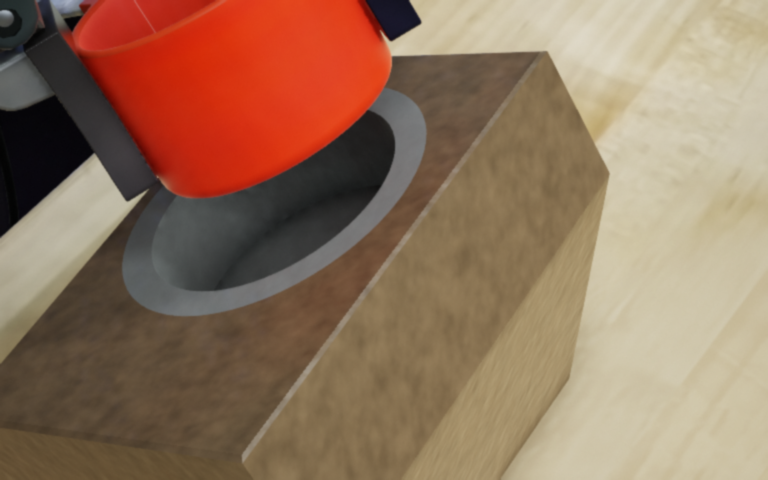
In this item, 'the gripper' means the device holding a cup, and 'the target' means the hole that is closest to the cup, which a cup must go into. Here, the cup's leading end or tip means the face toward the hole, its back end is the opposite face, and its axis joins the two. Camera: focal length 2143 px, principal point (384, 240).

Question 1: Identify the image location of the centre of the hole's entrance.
(271, 195)
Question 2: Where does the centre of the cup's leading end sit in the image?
(282, 126)
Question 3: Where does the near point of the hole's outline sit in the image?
(307, 256)
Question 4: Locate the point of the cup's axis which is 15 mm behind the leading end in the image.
(244, 62)
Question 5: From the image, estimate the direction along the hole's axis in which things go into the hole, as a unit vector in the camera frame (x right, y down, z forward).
[0.44, 0.73, 0.52]
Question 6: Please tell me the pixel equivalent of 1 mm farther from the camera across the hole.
2.5
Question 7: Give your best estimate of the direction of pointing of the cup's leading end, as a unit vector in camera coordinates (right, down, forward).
[0.47, 0.79, 0.40]
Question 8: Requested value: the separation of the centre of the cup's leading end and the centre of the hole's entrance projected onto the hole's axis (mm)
12
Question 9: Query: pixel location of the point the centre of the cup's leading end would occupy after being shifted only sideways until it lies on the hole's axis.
(243, 150)
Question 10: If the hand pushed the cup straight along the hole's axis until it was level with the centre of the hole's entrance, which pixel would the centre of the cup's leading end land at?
(310, 171)
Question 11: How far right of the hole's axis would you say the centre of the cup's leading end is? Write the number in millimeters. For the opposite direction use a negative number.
9
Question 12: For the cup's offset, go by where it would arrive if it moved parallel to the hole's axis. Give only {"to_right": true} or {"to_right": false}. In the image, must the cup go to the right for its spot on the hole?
{"to_right": false}
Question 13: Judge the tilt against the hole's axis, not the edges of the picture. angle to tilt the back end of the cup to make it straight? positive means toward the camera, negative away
+8.0°
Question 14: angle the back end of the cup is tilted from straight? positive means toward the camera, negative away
-8.0°
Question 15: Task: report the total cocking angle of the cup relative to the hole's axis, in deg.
8.0
